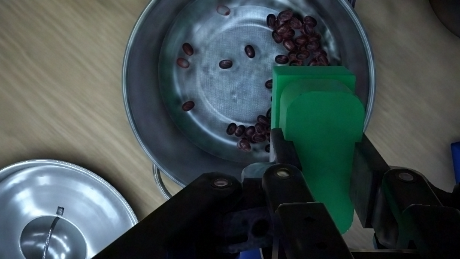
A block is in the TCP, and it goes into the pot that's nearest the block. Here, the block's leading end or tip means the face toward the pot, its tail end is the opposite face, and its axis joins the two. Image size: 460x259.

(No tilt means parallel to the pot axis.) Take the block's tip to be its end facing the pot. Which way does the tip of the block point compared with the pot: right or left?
Left
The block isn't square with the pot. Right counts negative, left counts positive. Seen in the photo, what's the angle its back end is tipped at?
-3°
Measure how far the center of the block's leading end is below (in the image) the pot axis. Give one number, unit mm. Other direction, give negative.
18.6
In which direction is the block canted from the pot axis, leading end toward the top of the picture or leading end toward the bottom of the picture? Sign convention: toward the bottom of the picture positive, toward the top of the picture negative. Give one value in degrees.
-5
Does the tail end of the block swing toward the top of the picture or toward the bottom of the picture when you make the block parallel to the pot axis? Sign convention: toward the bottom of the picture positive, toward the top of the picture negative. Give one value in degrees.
-5
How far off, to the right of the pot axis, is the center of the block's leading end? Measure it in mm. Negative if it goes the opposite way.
27.2
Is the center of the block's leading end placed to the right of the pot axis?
Yes
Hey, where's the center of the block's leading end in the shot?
[304, 134]
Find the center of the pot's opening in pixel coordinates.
[246, 89]
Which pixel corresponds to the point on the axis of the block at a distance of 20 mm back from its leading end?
[312, 150]
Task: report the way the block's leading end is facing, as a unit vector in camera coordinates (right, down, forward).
[0.01, -0.33, 0.94]
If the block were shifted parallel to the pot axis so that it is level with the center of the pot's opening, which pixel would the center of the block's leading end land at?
[302, 128]
